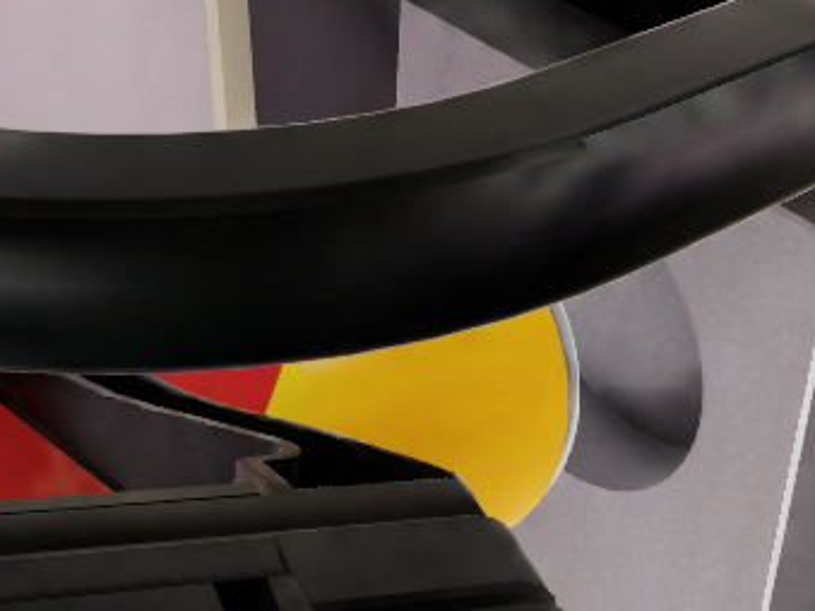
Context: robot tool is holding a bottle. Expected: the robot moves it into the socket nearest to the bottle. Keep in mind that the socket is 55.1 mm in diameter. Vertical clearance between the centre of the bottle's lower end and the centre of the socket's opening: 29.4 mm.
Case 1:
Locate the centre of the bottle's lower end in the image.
(452, 354)
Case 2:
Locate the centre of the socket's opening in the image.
(574, 333)
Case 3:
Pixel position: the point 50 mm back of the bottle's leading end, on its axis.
(183, 449)
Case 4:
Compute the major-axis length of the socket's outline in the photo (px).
343 px
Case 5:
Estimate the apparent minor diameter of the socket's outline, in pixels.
211 px
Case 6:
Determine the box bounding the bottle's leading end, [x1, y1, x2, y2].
[334, 186, 585, 518]
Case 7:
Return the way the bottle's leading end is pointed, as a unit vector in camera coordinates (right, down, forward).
[0.64, -0.20, 0.74]
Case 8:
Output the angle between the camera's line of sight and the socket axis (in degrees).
52.0°
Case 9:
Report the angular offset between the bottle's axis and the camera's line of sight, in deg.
46.1°
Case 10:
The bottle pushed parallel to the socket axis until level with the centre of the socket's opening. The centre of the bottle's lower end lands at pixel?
(593, 288)
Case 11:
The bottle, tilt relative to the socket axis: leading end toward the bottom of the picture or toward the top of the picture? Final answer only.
down
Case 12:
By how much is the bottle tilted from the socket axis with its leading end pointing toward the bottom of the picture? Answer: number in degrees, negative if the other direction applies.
+4.0
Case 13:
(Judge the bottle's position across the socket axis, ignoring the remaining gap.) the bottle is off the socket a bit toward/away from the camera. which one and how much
toward, 9 mm
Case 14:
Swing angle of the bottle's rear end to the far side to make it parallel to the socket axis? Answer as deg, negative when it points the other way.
+9.9
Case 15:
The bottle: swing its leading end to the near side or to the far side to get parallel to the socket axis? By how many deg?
near side, 9.9°
